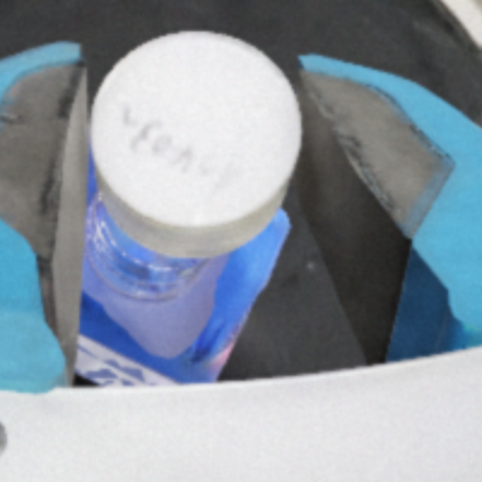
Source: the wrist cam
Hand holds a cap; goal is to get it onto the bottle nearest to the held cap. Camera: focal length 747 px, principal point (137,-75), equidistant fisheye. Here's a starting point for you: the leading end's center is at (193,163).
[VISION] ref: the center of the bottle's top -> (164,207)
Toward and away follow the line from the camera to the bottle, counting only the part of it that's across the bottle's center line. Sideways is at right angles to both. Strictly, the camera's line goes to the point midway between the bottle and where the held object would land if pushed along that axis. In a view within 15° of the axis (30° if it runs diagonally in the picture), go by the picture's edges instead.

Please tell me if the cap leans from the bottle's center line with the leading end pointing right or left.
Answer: Right
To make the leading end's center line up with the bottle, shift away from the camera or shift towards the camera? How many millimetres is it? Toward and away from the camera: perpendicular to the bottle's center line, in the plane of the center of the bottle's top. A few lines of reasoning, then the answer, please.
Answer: Leading end at (193,163), bottle at (164,207)
Gap along the axis ≈ 33.4 mm
Pushed straight on, it lands at (165,207)
Its miss has a component of 0.3 px away from the camera
Scale that way ≈ 3.77 px/mm
Offset = 0.3 / 3.77 = 0.1 mm
Answer: 0.1 mm towards
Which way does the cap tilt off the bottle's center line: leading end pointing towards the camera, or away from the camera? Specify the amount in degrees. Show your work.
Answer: Leading end at (193,163)
20 mm back along its center line: (195,131)
If it were straight, that would be at (215,128)
The difference has a component of 12.4 px towards the camera
At about 4.87 px/mm, that's 12.4 / 4.87 = 2.5 mm
Its upper end leans asin(2.5 / 20) = 7° that way, so its leading end points away from the camera
Answer: 7° away
